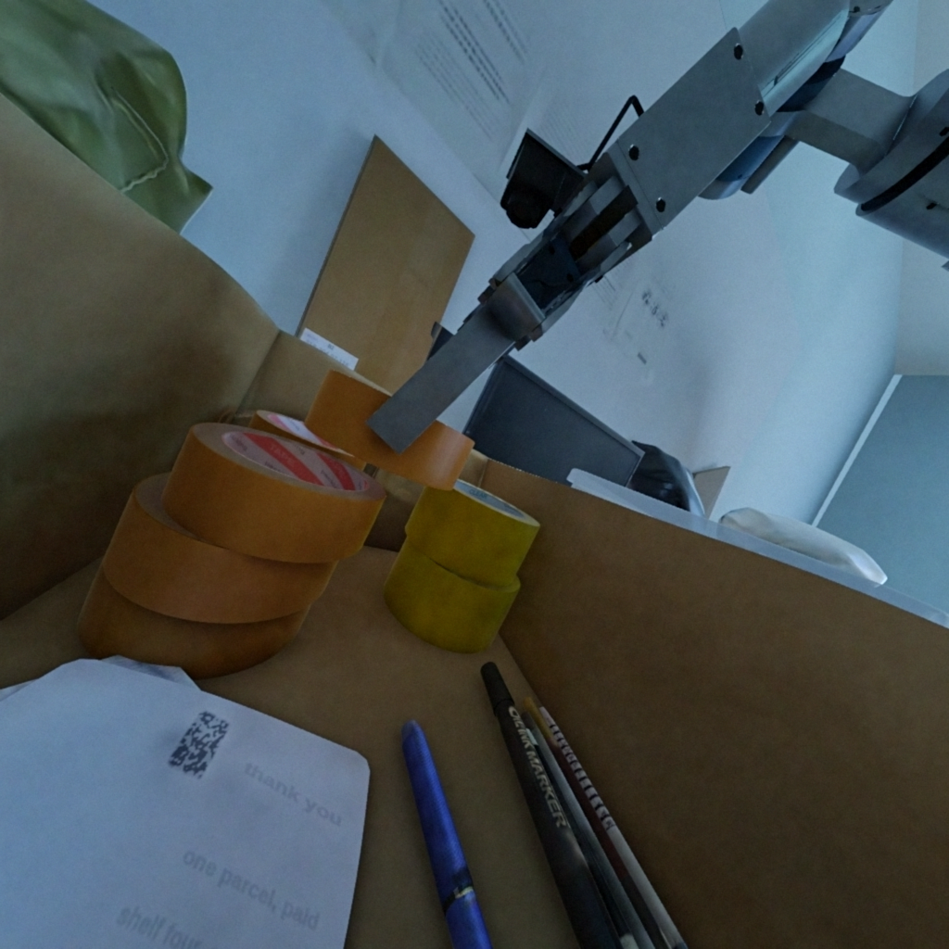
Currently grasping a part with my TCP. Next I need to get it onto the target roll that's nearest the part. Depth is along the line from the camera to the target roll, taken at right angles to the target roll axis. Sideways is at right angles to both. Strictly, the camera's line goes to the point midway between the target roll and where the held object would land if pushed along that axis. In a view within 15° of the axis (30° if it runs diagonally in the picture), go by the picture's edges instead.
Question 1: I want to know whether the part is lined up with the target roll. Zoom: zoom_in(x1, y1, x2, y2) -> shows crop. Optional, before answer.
zoom_in(10, 220, 580, 790)
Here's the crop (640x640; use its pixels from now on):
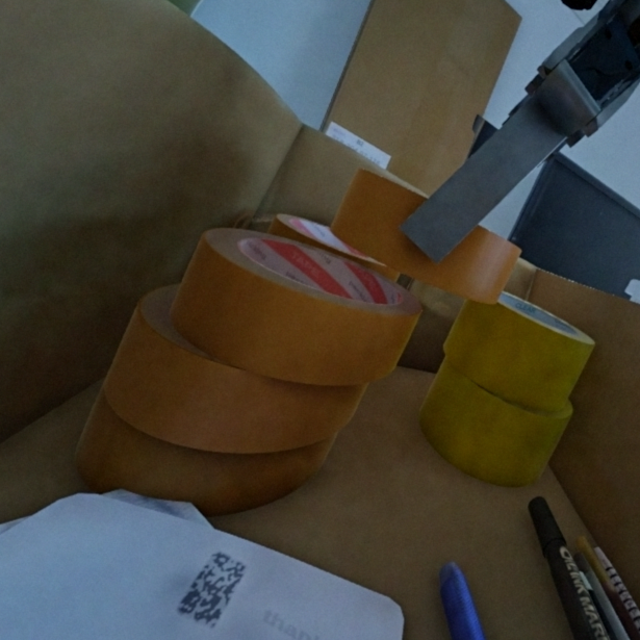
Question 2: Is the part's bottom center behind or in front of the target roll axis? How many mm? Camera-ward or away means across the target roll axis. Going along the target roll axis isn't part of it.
behind, 13.8 mm
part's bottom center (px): (420, 266)
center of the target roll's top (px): (330, 271)
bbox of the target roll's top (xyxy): [201, 226, 422, 316]
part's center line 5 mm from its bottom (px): (423, 259)
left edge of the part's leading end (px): (331, 228)
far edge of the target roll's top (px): (346, 258)
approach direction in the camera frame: [-0.44, 0.90, 0.06]
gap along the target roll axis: 18.8 mm
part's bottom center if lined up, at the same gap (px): (345, 238)
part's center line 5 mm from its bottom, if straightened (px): (423, 259)
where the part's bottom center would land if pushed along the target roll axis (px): (406, 295)
